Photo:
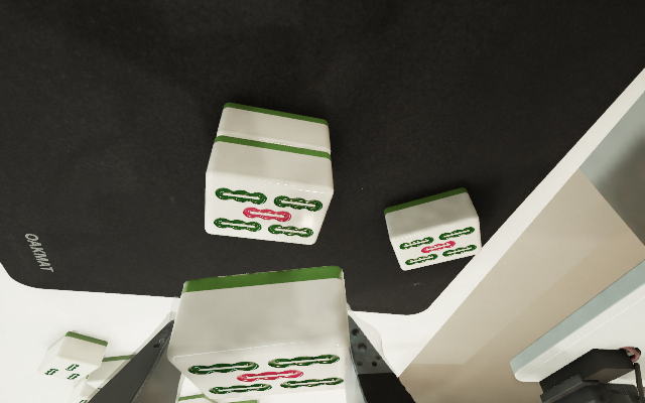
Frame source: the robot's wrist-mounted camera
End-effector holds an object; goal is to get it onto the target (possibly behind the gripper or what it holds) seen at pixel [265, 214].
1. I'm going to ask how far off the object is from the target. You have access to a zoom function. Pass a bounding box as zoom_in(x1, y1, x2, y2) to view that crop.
zoom_in(40, 33, 410, 403)
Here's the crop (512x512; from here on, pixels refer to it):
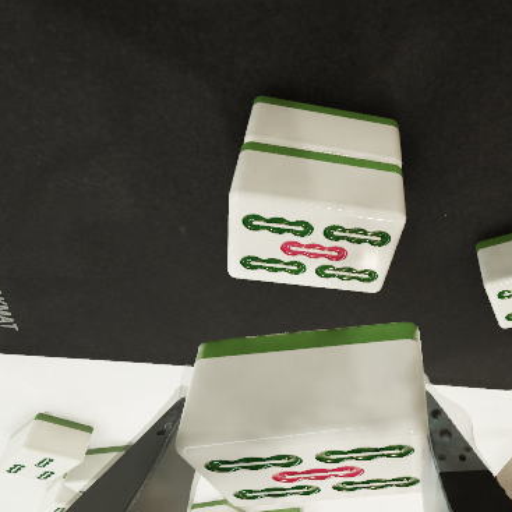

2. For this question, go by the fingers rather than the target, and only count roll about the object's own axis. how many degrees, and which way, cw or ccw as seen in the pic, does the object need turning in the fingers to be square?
8° cw

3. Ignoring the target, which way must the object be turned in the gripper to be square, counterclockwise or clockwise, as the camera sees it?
It must be turned clockwise in the gripper.

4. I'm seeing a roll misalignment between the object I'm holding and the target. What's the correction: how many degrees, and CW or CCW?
21° CW

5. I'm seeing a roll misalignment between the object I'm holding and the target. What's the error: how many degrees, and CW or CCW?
21° CCW

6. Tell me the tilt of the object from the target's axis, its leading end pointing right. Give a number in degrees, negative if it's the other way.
0

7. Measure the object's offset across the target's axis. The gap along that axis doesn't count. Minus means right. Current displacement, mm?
-4.3 mm

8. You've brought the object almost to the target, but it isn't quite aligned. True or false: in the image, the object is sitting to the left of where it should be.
False
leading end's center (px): (322, 370)
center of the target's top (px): (312, 251)
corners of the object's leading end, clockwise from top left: (195, 339), (417, 317), (427, 396), (246, 413)
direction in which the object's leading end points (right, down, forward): [-0.04, -0.72, 0.70]
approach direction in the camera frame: [-0.04, -0.72, 0.69]
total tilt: 1°
